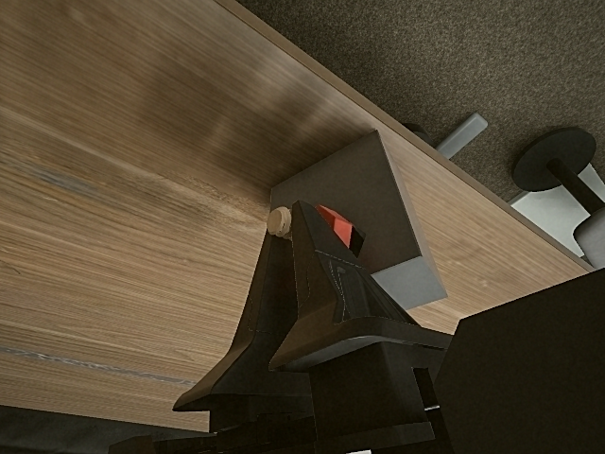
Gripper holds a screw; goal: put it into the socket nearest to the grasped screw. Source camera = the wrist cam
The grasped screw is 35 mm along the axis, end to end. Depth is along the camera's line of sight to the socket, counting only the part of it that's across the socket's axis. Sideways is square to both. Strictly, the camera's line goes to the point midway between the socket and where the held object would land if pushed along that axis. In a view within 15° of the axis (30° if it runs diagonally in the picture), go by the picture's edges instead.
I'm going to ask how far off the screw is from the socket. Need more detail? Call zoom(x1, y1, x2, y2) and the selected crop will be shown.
zoom(240, 130, 420, 310)
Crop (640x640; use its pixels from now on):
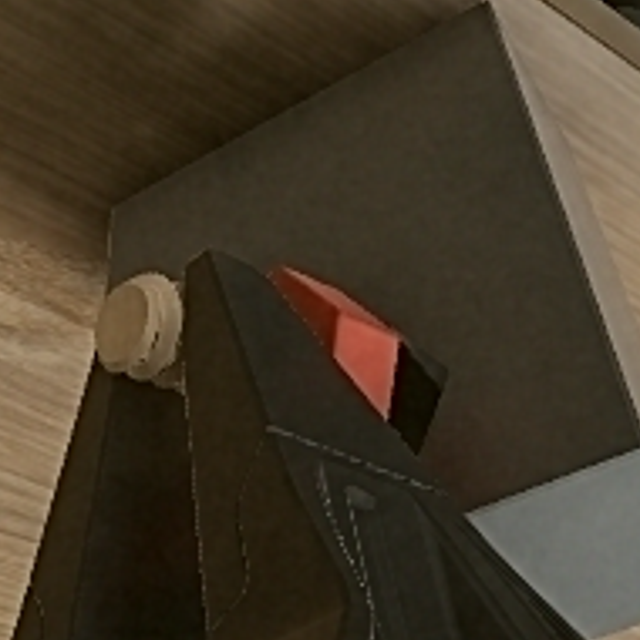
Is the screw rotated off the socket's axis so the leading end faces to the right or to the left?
right
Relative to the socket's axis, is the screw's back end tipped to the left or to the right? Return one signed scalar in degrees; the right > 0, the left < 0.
-19
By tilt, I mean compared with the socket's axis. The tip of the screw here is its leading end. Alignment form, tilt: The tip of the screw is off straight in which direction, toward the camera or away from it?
The tip is off straight by 8° away from the camera.
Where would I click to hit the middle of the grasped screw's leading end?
(324, 388)
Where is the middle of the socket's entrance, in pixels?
(347, 414)
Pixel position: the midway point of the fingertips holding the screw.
(183, 304)
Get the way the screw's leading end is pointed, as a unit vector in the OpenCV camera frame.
[0.71, 0.25, 0.66]
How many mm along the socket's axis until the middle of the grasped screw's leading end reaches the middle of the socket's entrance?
6.4 mm
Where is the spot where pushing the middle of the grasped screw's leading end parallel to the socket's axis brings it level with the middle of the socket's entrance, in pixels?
(347, 414)
